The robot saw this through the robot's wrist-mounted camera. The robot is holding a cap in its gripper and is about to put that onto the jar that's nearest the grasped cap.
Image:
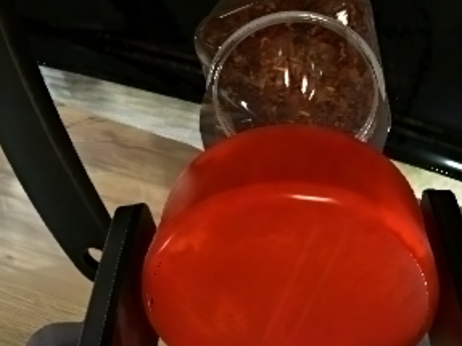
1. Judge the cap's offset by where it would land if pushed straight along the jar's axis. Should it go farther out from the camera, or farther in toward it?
Farther in toward the camera, 8.3 mm.
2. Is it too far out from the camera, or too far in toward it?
Too far out from the camera, 8.3 mm.
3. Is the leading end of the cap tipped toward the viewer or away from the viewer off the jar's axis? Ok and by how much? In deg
2° away
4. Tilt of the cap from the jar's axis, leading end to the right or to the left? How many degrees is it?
0°
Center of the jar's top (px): (292, 131)
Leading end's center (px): (291, 242)
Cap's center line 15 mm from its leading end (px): (288, 292)
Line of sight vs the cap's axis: 39°
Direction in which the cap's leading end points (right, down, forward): [0.02, -0.57, 0.82]
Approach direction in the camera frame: [0.03, -0.60, 0.80]
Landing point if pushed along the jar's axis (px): (295, 157)
